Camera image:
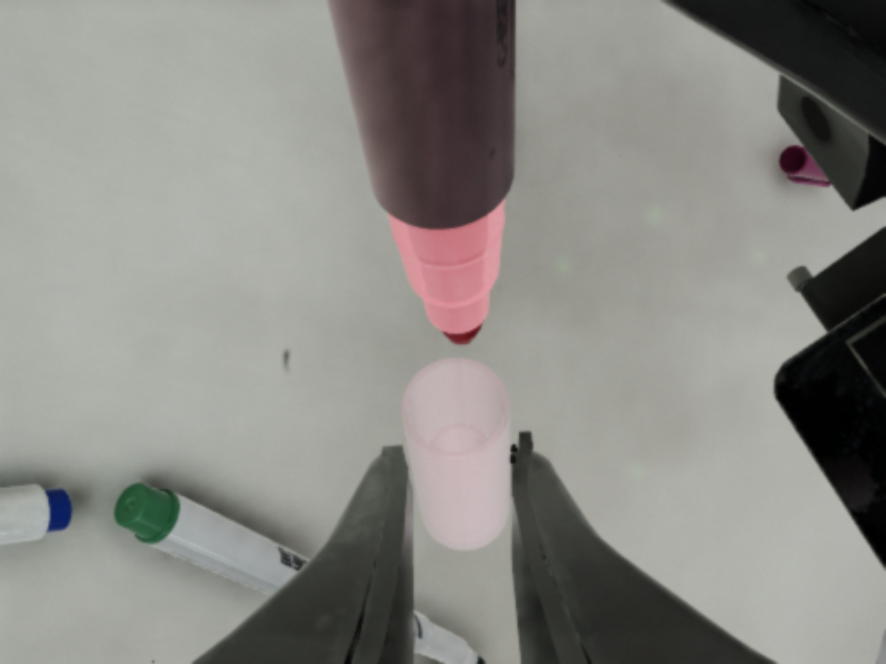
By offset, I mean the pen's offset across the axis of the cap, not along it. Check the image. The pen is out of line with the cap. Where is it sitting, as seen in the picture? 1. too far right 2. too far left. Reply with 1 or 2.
1
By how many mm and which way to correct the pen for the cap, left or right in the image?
1 mm left
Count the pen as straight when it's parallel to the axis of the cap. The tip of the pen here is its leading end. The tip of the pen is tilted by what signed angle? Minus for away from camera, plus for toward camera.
+3°
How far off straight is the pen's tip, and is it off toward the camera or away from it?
3°, toward the camera
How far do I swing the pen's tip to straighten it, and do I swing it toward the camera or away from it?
3°, away from the camera
